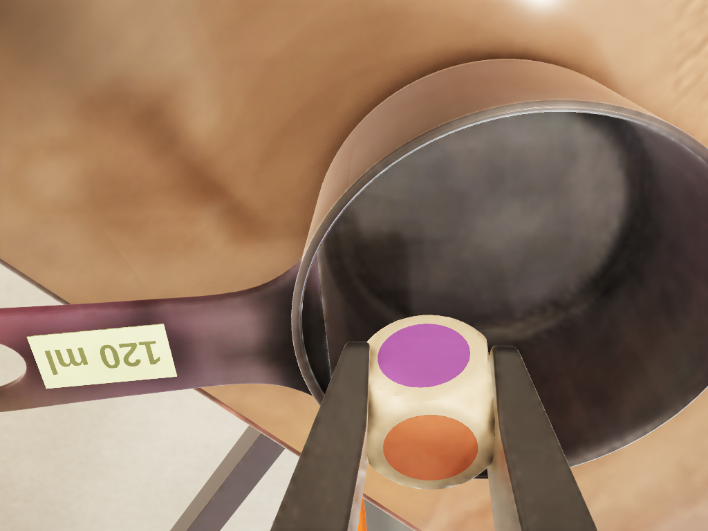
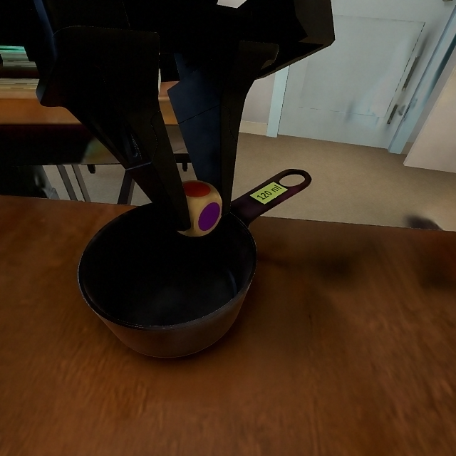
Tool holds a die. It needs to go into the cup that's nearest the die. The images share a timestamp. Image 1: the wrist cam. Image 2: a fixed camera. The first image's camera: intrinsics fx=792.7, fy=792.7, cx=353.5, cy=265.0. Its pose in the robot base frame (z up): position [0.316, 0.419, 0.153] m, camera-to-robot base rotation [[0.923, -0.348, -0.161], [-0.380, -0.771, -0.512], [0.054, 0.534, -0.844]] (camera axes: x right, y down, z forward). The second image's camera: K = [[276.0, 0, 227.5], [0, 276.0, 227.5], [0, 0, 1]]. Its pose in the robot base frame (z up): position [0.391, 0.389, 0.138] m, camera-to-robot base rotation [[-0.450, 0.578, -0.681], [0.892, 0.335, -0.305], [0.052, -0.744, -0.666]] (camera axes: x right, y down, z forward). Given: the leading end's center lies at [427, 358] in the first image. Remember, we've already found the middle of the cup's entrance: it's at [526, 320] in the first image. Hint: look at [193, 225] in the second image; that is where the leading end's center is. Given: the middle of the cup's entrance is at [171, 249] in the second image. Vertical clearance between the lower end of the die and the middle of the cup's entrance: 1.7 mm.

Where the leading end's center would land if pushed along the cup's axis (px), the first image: [425, 352]
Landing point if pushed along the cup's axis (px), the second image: [193, 227]
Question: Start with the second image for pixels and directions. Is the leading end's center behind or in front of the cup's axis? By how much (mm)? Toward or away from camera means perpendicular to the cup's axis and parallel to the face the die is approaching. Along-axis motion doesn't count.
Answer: Behind, 14.8 mm
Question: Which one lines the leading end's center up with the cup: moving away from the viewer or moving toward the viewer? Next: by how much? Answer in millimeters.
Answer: Toward, 14.8 mm
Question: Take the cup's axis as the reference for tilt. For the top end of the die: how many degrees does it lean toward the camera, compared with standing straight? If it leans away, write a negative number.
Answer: -6°
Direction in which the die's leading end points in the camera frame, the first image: [0.05, -0.58, 0.82]
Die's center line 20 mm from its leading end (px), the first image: [430, 442]
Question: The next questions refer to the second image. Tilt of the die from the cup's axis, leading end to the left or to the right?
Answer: Left
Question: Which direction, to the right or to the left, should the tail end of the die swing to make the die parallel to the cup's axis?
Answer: Left
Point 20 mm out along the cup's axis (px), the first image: [557, 395]
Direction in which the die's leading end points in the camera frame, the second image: [-0.09, 0.81, 0.58]
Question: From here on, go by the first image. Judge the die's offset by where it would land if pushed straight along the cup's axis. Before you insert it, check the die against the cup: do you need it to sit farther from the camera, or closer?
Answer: Closer
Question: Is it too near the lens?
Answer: No
